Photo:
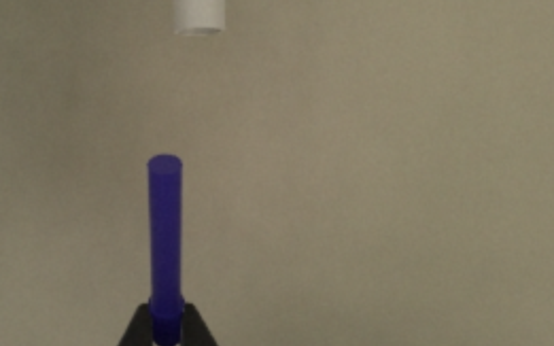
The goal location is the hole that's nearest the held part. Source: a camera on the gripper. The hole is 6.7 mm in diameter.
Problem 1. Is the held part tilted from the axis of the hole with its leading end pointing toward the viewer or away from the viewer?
toward
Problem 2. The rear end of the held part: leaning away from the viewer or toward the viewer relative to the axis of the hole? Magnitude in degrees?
away, 28°
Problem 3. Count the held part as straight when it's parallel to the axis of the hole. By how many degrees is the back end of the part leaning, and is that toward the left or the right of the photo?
2°, toward the left.
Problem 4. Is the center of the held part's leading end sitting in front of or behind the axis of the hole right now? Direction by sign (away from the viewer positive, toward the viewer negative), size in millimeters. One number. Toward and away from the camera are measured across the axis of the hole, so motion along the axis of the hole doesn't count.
2.6
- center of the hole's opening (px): x=199, y=31
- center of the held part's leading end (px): x=164, y=164
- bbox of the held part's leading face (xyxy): [147, 154, 182, 174]
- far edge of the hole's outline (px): x=198, y=34
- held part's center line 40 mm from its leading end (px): x=166, y=312
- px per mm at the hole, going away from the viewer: 1.0
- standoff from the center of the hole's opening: 21.6 mm
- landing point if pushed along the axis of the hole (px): x=162, y=35
